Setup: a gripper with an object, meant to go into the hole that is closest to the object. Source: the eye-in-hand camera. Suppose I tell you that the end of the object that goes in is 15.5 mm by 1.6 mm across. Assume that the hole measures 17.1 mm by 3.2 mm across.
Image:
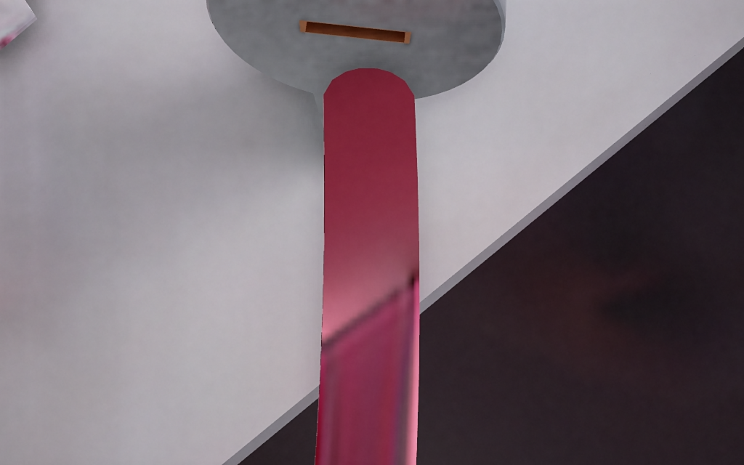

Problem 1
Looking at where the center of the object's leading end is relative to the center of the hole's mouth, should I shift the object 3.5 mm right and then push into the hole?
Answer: No. That move goes the wrong way. Tilt the object's back end 4° left and 6° towards the camera, pivoting on its leading end. Turn it 5° counterclockwise, as seen from its back end. Shift the object 3.5 mm left. Then slide it straight in.
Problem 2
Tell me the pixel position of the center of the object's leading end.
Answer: [371, 70]
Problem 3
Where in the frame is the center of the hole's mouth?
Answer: [355, 32]
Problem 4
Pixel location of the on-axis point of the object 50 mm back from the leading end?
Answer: [360, 375]
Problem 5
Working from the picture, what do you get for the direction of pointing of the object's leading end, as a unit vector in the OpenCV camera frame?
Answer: [0.03, -0.98, 0.21]
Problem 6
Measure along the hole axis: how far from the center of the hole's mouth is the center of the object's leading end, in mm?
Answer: 7.1 mm
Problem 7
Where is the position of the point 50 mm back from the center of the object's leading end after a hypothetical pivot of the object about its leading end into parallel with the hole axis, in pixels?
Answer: [339, 372]
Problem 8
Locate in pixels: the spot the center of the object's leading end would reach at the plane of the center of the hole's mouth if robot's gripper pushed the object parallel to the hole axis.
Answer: [375, 33]
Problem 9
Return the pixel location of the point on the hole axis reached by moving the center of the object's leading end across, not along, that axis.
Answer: [350, 68]
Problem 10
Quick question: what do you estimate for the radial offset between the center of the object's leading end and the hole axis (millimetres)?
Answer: 3.5 mm
